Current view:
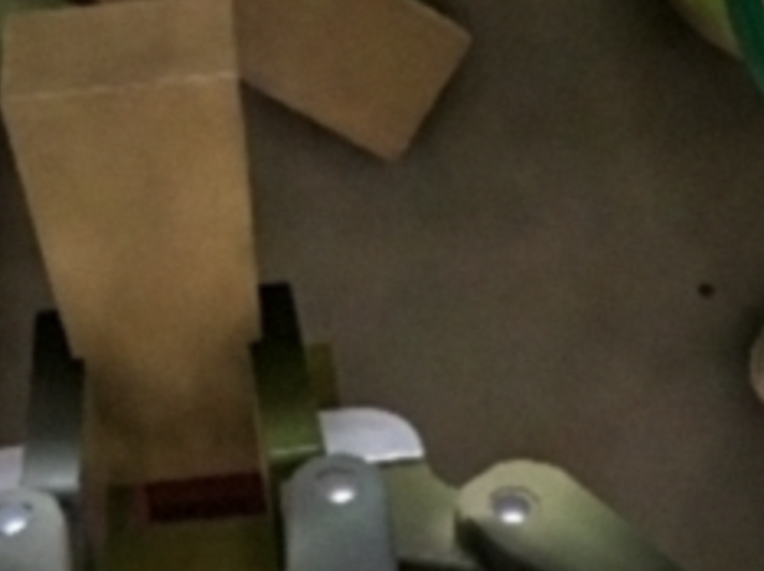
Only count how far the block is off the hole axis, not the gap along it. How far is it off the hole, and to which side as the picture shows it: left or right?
3.9 mm to the left
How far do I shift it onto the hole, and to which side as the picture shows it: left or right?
3.9 mm to the right
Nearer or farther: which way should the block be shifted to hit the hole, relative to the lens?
Nearer
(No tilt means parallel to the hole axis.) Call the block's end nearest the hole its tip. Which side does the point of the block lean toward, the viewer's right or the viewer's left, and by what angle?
The viewer's right, 2°
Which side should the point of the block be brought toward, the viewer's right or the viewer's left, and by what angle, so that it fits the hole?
The viewer's left, 2°
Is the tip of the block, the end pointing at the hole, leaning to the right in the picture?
Yes
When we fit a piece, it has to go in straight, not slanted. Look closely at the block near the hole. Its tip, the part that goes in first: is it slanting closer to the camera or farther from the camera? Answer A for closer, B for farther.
A
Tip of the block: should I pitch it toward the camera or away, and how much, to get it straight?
Away, 7°
